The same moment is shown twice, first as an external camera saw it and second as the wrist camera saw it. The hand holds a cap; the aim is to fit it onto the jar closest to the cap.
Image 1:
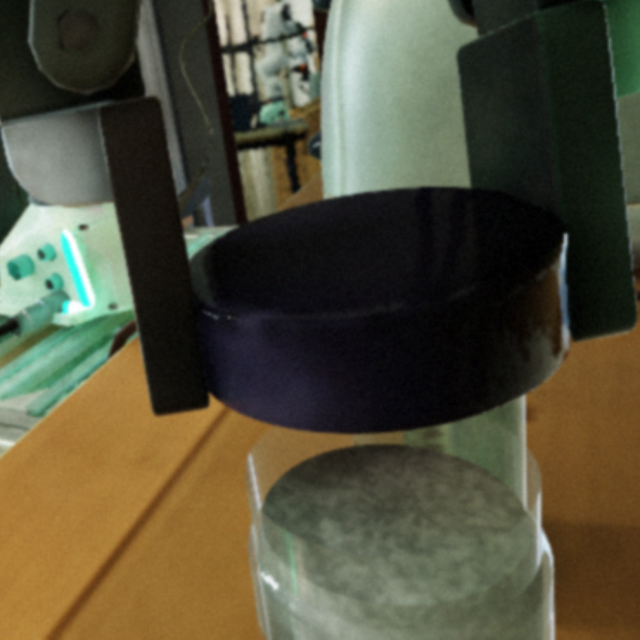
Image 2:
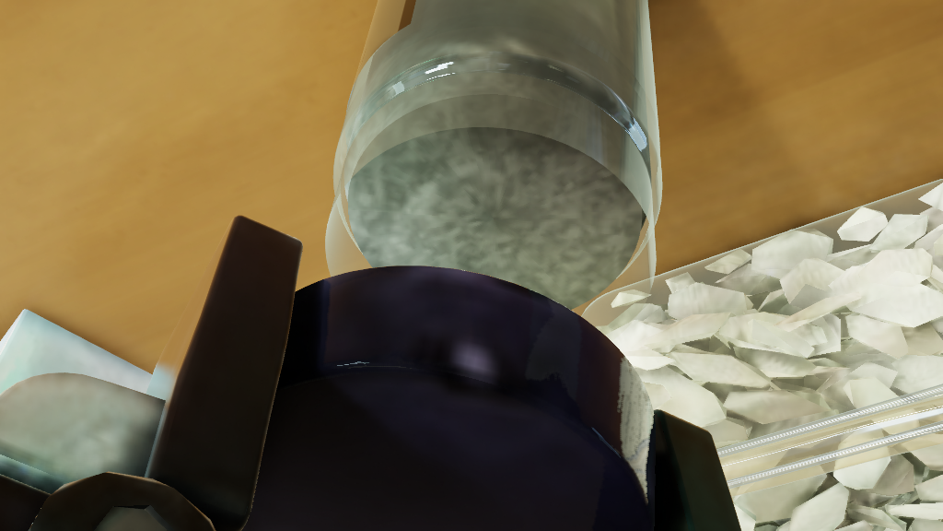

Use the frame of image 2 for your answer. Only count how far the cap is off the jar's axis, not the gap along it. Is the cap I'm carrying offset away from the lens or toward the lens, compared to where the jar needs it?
It's offset away from the lens.
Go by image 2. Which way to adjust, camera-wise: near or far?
Near.
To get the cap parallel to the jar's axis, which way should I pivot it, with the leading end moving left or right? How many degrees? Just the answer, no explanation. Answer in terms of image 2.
3.1 degrees left
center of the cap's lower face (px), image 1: [367, 337]
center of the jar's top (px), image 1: [387, 512]
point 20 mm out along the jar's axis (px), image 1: [376, 392]
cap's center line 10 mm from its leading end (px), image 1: [357, 265]
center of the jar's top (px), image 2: [493, 219]
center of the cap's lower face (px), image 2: [441, 423]
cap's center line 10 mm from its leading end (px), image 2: [425, 501]
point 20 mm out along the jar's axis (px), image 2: [482, 334]
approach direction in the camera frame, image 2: [0.08, -0.67, 0.74]
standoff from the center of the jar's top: 30.6 mm
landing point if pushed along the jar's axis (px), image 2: [465, 235]
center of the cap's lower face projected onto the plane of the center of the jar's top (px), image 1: [385, 532]
